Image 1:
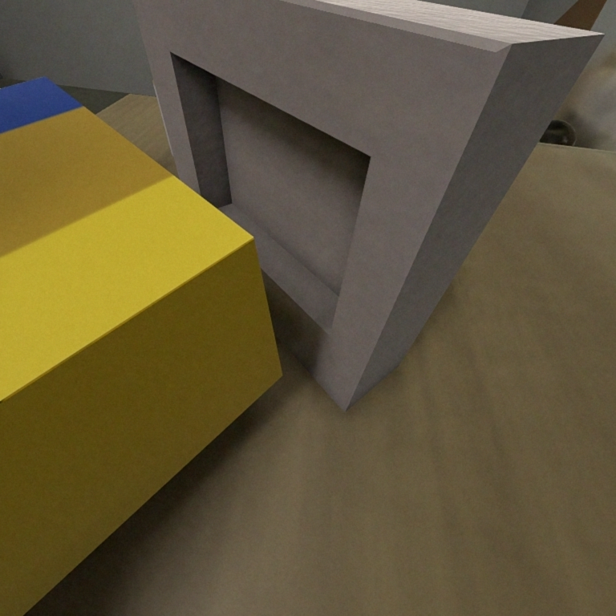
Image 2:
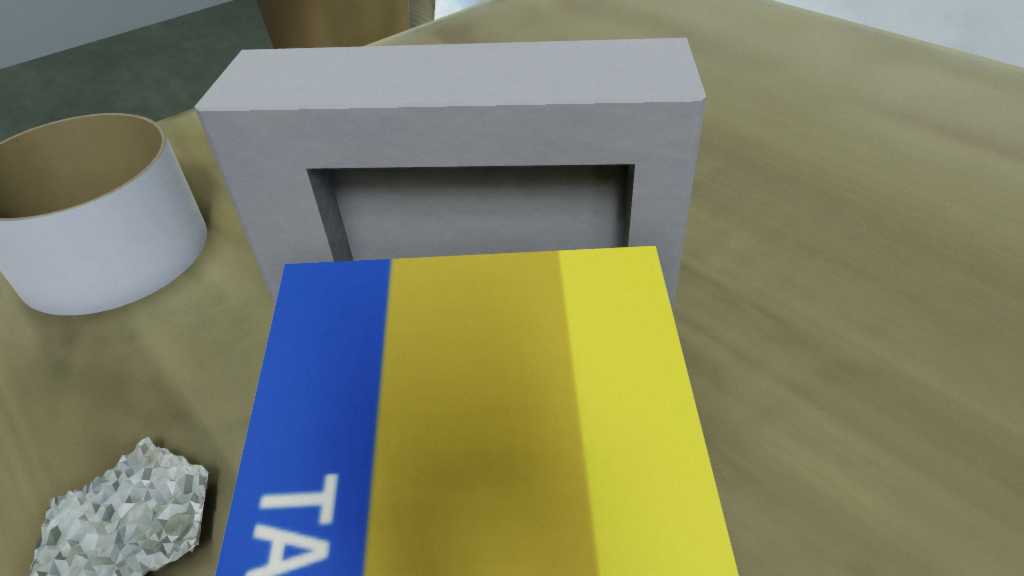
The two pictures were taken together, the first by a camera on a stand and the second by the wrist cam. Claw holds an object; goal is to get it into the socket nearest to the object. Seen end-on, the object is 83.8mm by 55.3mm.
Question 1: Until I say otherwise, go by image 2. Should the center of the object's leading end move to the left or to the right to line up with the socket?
Left

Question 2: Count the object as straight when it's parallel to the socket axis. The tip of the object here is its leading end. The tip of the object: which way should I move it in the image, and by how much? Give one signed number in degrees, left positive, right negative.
-6.8°

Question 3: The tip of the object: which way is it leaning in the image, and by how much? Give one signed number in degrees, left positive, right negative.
6.8°

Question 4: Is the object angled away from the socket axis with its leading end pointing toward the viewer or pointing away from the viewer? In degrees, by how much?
Toward, 6.7°

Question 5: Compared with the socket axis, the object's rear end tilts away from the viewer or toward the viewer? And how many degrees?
Away, 6.7°

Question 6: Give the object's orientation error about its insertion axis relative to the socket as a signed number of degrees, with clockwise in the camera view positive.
1.8°

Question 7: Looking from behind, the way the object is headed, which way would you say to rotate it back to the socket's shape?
Counterclockwise.

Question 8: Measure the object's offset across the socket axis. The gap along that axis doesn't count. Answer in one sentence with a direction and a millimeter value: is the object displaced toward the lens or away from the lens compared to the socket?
It is displaced 2.2 mm away from the lens.

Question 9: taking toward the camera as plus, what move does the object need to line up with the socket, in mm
+2.2 mm
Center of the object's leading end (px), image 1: (173, 237)
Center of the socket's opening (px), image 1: (251, 196)
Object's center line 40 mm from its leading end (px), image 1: (17, 326)
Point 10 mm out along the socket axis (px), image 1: (223, 206)
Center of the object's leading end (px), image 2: (478, 327)
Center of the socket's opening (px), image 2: (477, 251)
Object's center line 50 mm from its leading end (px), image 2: (481, 519)
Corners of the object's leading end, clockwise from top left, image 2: (284, 264), (655, 245), (628, 376), (338, 391)
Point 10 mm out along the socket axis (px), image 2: (473, 274)
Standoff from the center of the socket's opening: 27.5 mm
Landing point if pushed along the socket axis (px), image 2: (486, 258)
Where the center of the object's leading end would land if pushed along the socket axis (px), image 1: (256, 208)
